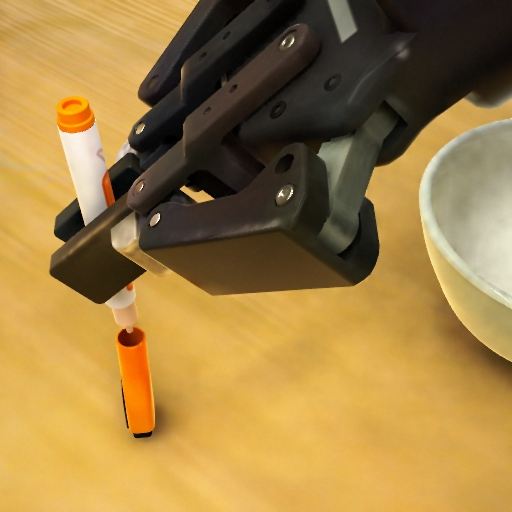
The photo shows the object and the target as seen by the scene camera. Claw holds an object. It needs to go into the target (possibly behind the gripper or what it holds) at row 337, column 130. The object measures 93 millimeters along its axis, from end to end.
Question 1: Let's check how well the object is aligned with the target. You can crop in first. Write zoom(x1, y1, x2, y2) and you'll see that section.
zoom(80, 270, 180, 370)
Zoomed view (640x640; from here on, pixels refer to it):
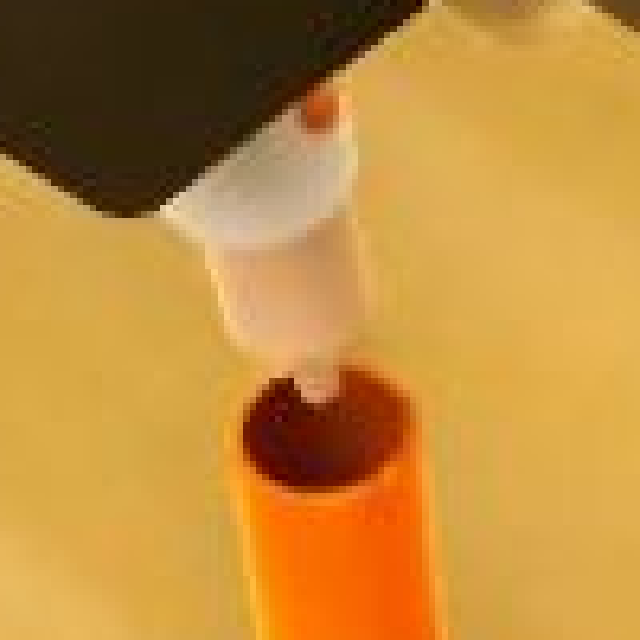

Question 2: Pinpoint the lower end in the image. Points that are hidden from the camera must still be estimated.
(322, 397)

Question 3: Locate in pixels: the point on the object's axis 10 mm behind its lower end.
(291, 272)

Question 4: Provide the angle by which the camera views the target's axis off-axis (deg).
41.8

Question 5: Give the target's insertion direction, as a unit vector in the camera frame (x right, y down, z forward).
[-0.01, 0.73, 0.68]

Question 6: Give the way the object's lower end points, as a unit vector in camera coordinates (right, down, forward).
[0.06, 0.72, 0.69]

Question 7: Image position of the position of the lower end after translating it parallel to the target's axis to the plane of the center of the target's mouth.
(326, 425)

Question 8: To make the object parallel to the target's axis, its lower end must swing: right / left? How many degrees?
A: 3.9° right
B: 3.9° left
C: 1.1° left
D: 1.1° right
B

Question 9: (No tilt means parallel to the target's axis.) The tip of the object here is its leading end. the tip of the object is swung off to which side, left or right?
right
